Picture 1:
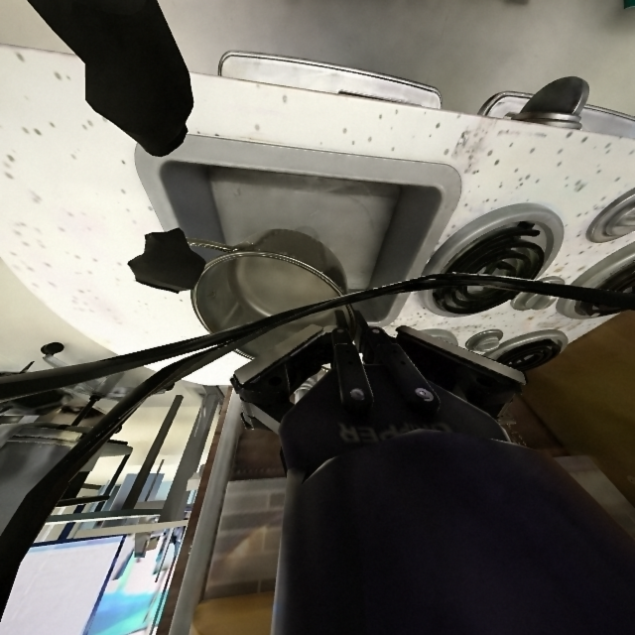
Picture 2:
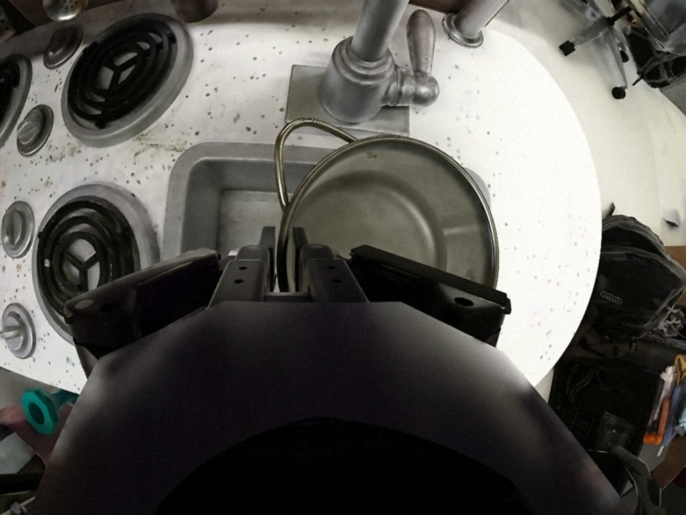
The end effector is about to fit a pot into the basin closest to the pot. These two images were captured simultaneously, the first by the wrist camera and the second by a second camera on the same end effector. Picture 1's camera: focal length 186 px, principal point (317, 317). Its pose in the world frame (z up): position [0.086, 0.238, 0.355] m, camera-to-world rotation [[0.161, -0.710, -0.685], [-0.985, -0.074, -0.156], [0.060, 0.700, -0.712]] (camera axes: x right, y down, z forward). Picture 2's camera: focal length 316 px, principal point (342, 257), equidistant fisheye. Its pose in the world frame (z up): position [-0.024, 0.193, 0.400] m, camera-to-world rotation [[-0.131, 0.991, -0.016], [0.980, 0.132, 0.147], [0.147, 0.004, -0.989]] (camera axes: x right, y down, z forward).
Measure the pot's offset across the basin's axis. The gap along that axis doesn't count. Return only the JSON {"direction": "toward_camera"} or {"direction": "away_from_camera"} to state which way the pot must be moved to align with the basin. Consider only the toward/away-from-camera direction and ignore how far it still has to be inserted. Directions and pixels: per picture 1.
{"direction": "toward_camera"}
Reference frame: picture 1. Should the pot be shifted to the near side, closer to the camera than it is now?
Yes
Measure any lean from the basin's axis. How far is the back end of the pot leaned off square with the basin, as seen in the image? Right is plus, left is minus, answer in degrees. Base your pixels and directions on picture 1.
-10°
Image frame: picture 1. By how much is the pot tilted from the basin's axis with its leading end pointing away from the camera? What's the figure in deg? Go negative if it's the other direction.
-1
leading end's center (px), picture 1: (290, 284)
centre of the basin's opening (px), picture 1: (307, 268)
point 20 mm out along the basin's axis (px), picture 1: (308, 279)
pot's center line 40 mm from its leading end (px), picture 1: (280, 309)
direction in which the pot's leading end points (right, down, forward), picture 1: [0.12, -0.70, 0.70]
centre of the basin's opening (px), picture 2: (335, 276)
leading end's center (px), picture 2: (363, 260)
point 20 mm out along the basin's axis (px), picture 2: (339, 278)
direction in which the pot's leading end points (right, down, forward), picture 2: [-0.32, 0.01, 0.95]
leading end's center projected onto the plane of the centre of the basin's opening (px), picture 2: (360, 260)
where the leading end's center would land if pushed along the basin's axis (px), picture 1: (291, 278)
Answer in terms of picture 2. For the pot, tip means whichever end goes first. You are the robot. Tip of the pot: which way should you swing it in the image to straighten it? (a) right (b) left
a
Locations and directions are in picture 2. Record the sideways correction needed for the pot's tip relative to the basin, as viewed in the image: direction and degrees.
Right, 10°
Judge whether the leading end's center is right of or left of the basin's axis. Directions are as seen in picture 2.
right
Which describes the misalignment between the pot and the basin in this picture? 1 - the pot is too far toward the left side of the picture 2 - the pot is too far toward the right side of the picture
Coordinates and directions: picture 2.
2
